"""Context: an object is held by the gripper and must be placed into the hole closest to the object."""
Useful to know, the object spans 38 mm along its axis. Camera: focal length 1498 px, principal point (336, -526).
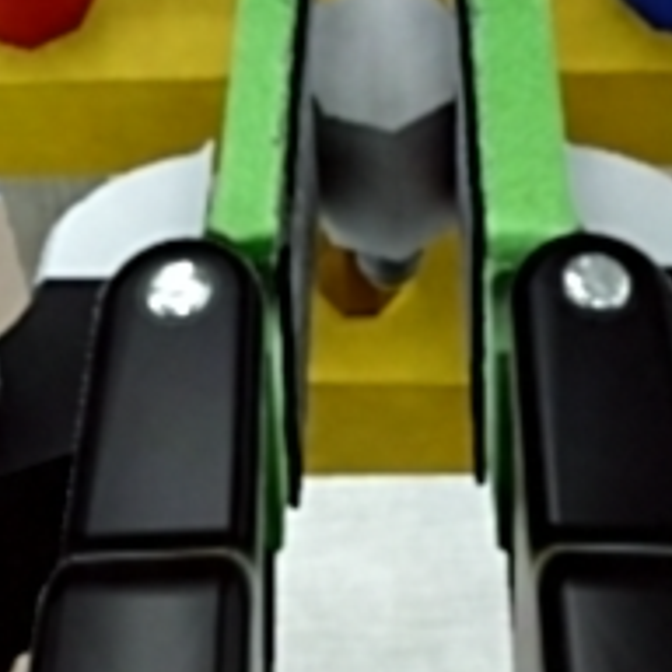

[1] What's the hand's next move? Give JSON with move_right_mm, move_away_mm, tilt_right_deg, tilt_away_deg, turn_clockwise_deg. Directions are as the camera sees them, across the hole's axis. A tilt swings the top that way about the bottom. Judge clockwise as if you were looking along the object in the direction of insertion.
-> {"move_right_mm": -3.3, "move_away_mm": 2.7, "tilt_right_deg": 1, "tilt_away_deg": -1, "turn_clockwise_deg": 0}
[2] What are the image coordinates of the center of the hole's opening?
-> (359, 268)
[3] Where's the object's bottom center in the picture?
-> (390, 275)
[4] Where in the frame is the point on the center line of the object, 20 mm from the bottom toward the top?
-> (386, 163)
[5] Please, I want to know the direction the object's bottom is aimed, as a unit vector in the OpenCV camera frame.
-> [0.04, 0.84, 0.53]
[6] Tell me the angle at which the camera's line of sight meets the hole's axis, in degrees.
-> 29
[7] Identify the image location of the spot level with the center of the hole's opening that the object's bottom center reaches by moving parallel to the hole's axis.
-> (391, 292)
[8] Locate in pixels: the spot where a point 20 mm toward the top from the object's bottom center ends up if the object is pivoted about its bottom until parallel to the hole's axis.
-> (388, 166)
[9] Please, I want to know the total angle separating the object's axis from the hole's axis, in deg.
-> 1
